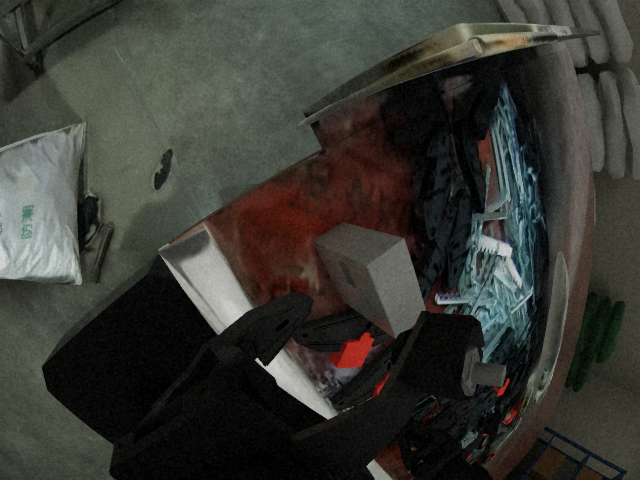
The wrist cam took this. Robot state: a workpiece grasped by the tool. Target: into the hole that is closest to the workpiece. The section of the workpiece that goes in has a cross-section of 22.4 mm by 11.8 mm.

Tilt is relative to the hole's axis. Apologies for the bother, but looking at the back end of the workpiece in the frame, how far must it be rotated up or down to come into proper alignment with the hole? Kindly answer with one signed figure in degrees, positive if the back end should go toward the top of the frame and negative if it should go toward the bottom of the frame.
+7°

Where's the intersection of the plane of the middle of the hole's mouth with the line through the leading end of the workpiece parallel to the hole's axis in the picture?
[343, 272]

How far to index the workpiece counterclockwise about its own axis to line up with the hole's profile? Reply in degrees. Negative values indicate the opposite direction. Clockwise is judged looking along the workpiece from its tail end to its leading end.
19

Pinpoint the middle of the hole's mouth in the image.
[346, 273]

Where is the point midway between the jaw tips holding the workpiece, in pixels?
[229, 358]

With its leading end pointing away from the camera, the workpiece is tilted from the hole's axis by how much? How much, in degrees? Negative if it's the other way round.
8

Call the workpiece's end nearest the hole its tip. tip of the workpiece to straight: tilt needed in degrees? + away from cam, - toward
-8°

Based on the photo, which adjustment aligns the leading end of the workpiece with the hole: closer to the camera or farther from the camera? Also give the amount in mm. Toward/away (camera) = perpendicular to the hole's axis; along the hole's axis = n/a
Unclear from this view: somewhere between 7.0 mm closer and 4.0 mm farther. A closer look or another angle would help.

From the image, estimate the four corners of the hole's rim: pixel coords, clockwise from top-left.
[336, 258], [344, 262], [356, 288], [347, 283]

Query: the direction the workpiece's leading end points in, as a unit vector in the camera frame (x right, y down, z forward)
[0.71, -0.57, 0.42]

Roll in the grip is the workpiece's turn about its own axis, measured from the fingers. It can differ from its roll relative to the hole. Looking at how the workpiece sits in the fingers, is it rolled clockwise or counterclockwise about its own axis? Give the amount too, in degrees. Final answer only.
21° clockwise

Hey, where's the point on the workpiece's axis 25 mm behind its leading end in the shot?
[282, 318]

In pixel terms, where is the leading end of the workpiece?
[308, 296]

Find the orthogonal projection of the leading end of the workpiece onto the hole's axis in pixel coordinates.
[311, 297]
